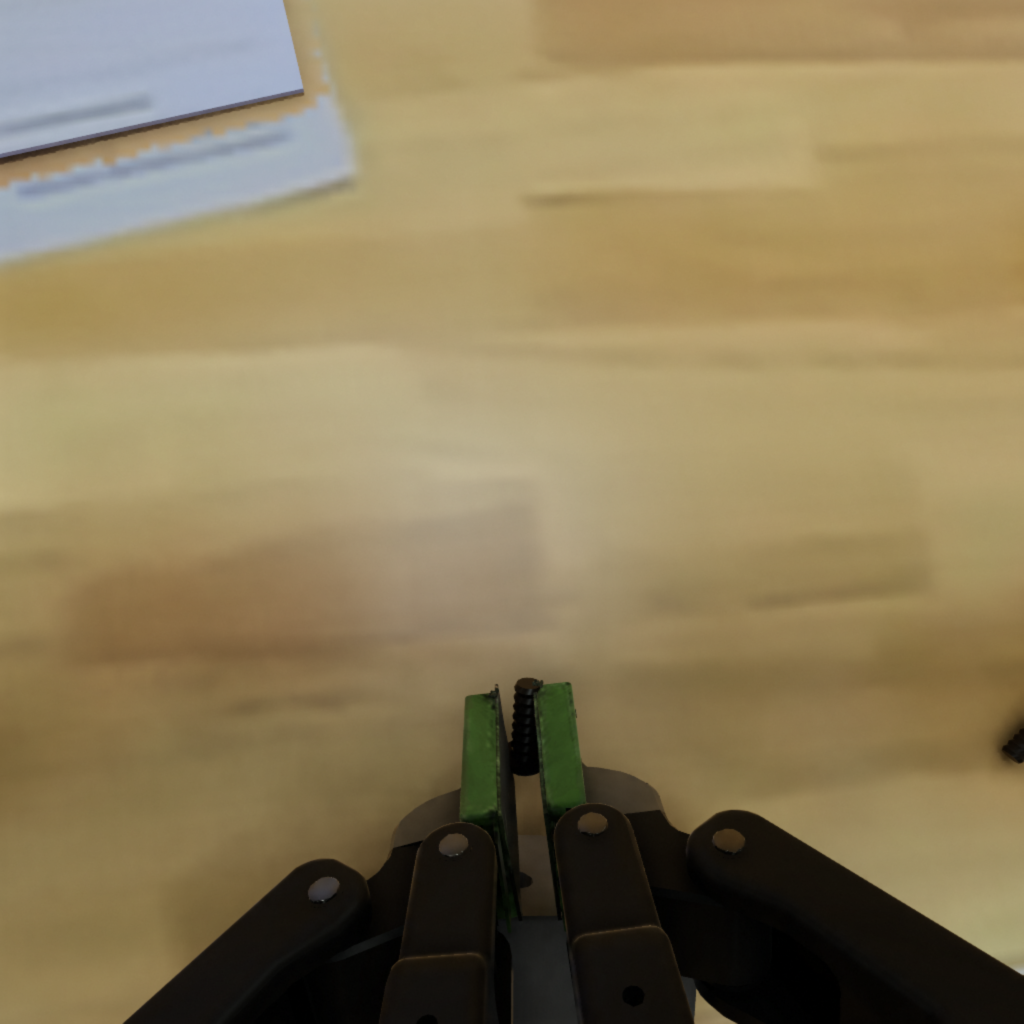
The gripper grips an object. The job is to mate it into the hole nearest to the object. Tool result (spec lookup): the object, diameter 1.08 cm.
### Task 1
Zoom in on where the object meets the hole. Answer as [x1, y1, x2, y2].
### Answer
[340, 610, 630, 900]
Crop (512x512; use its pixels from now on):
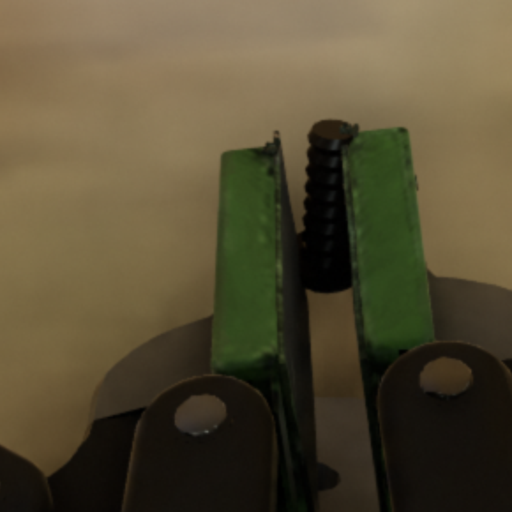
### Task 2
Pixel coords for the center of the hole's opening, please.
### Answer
(286, 472)
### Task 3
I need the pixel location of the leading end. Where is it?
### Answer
(323, 279)
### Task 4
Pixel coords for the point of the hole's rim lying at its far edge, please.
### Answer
(288, 454)
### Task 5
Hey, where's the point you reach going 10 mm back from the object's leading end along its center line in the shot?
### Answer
(328, 203)
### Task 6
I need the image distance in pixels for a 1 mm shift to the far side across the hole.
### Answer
2.9
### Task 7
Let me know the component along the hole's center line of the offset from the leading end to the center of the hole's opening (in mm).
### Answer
22 mm
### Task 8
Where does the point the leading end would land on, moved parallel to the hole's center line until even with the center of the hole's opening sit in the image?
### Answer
(303, 474)
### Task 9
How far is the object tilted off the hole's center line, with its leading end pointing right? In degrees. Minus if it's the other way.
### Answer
2
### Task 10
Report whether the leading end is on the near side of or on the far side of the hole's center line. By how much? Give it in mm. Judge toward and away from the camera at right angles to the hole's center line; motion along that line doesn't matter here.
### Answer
0 mm
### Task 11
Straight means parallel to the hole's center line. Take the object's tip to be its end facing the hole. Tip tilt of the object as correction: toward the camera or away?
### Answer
As correction, the tip should be tilted 22° toward the camera.
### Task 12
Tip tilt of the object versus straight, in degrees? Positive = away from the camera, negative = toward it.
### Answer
+22°
